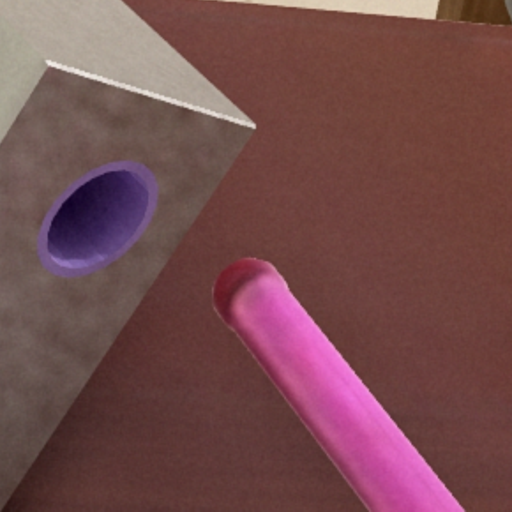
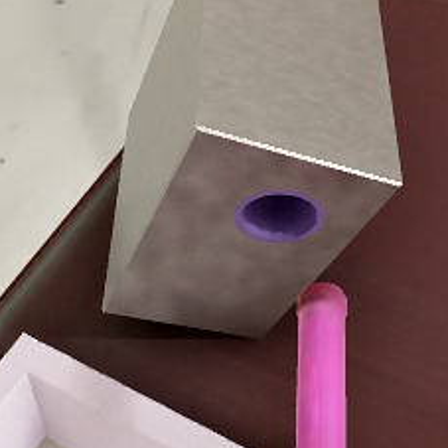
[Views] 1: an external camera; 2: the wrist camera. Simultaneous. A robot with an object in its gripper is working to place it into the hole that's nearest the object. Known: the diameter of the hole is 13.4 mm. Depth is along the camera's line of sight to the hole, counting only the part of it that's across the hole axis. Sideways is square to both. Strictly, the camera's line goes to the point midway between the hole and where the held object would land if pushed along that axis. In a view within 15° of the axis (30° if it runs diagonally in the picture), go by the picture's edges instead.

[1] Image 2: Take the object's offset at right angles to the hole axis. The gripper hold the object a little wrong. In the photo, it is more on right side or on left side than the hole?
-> Right side
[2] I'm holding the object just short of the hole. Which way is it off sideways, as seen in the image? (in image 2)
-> Right.
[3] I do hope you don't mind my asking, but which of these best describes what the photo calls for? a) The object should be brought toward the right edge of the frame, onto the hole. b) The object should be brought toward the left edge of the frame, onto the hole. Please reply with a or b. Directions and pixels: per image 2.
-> b
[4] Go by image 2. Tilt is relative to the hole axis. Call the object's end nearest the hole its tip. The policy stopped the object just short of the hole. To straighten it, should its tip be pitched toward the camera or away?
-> Its tip should be pitched away from the camera.
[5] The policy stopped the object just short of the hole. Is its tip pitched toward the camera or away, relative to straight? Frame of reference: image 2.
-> Its tip is pitched toward the camera.
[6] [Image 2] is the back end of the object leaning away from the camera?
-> yes
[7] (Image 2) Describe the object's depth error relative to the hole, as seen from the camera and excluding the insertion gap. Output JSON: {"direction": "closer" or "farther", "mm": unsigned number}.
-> {"direction": "closer", "mm": 2.5}
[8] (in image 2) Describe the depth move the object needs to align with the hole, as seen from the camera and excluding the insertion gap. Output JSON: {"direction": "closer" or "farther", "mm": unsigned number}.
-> {"direction": "farther", "mm": 2.5}
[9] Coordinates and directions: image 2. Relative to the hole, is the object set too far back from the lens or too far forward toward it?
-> Too far forward toward the lens, 2.5 mm.
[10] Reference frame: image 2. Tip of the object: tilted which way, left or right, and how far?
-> 3° to the right
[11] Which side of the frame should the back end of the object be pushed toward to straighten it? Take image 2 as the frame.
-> Right
